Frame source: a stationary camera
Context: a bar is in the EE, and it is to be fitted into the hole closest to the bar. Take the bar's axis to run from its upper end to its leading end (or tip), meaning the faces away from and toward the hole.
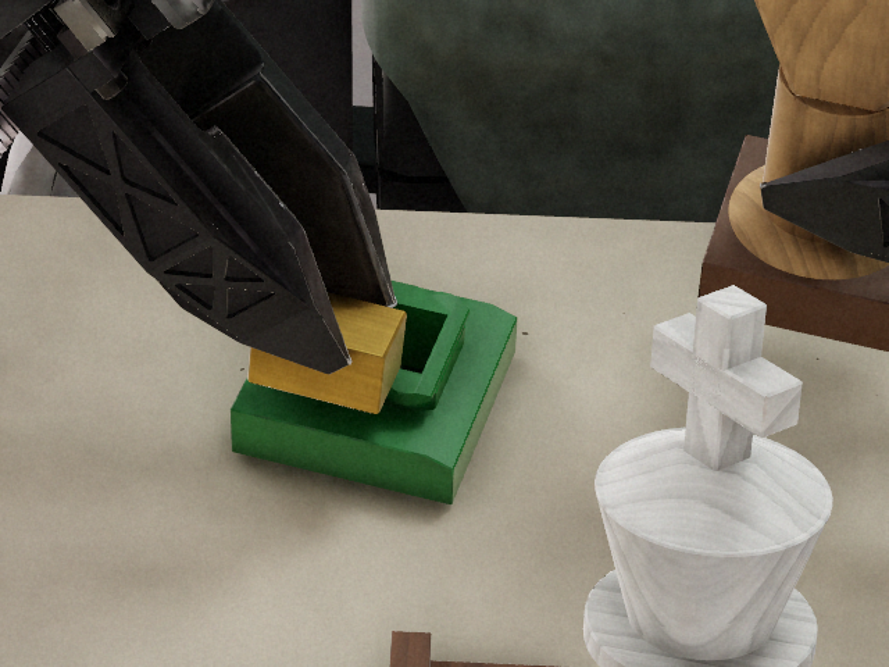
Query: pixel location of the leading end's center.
(324, 376)

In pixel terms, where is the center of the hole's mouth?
(367, 328)

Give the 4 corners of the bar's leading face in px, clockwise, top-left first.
(271, 335), (401, 368), (377, 417), (245, 384)

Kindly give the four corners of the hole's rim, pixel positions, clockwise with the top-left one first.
(315, 284), (448, 314), (422, 374), (285, 342)

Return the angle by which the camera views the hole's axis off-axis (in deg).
47°

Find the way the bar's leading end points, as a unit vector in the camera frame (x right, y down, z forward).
[-0.10, 0.79, 0.61]

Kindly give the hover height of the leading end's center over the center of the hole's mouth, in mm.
2.4 mm

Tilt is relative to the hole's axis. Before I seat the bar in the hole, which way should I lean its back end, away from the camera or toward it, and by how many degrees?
Toward the camera, by 6 degrees.

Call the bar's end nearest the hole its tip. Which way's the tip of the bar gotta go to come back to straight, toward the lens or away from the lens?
Away

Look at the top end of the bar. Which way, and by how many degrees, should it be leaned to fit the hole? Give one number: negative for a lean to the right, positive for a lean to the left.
+4°

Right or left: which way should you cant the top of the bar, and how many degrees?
Left, 4 degrees

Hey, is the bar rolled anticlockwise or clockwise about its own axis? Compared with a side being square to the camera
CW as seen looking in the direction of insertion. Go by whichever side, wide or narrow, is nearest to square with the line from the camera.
clockwise

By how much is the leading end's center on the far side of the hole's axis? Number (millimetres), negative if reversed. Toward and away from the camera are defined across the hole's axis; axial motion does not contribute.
-15.7

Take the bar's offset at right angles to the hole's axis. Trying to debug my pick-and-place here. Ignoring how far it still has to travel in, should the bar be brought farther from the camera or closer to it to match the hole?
Farther
